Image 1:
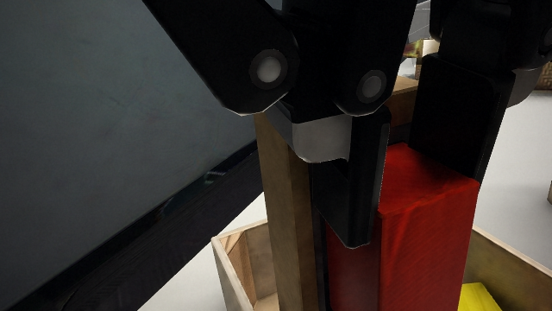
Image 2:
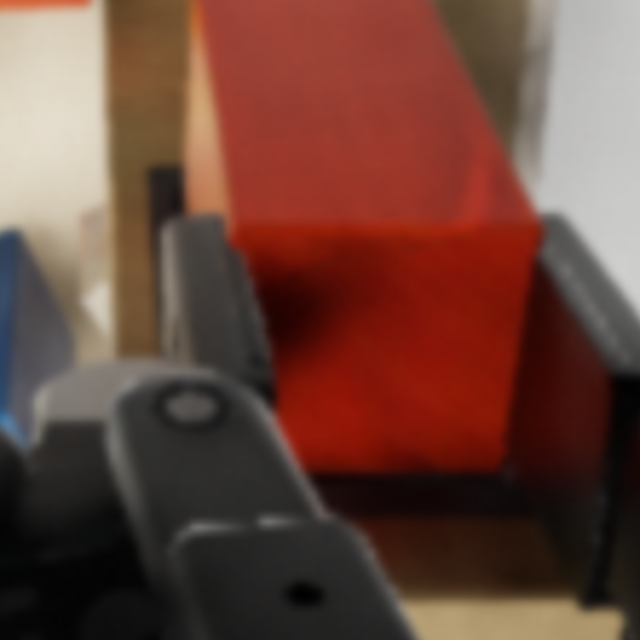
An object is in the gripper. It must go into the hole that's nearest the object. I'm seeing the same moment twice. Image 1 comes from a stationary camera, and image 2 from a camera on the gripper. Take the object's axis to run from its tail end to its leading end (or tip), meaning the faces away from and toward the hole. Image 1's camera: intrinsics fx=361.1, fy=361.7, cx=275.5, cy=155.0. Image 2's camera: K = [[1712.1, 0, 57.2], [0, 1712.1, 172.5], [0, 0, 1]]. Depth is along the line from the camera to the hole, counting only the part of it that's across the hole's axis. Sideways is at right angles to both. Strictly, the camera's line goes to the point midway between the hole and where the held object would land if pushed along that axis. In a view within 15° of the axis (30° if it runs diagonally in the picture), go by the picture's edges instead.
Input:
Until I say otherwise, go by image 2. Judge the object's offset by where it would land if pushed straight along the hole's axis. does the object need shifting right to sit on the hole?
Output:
no
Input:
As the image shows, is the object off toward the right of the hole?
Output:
Yes
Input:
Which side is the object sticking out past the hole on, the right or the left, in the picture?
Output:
right
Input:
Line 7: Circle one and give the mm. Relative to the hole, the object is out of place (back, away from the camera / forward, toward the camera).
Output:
Forward, toward the camera, 2 mm
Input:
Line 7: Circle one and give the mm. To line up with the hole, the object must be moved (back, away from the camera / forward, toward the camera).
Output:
Back, away from the camera, 2 mm
